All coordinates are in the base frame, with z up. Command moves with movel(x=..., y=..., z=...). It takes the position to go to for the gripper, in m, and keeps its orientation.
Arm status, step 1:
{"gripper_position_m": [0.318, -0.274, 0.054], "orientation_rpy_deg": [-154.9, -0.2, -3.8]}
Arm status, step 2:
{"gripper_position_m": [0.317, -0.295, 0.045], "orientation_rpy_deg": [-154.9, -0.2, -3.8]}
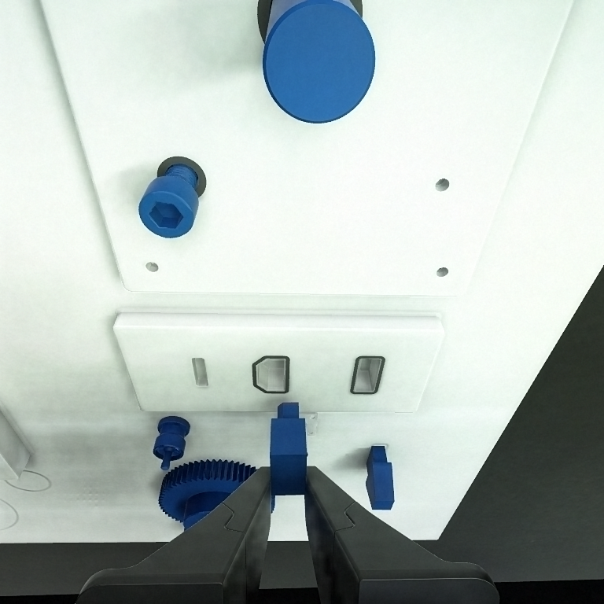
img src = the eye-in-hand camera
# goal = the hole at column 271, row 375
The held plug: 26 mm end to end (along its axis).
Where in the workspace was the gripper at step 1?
[0.318, -0.274, 0.054]
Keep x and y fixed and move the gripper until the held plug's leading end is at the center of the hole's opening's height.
movel(x=0.317, y=-0.295, z=0.035)
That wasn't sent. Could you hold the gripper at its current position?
movel(x=0.317, y=-0.295, z=0.045)
